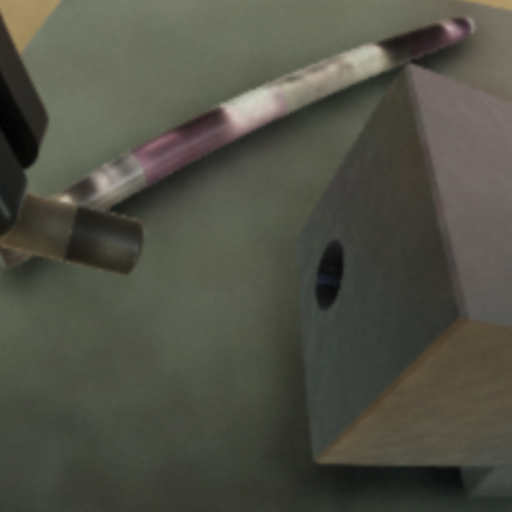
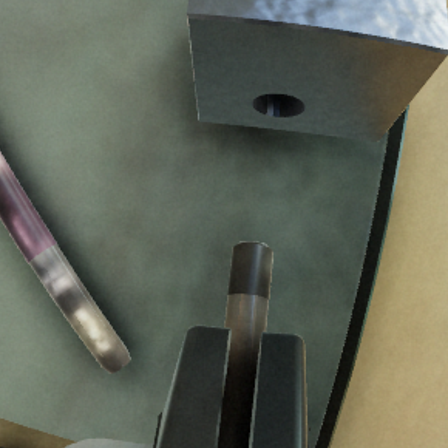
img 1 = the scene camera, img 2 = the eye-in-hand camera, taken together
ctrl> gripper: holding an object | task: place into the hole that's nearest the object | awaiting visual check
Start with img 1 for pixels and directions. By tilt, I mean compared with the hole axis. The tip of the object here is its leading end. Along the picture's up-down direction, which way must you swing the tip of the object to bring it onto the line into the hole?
Upward
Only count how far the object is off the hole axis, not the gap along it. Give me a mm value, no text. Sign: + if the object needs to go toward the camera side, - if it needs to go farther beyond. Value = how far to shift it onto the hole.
4.9
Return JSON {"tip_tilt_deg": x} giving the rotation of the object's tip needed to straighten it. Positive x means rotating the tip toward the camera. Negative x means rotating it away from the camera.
{"tip_tilt_deg": 6}
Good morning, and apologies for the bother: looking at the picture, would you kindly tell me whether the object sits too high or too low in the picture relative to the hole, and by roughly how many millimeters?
Too low, by 0.9 mm
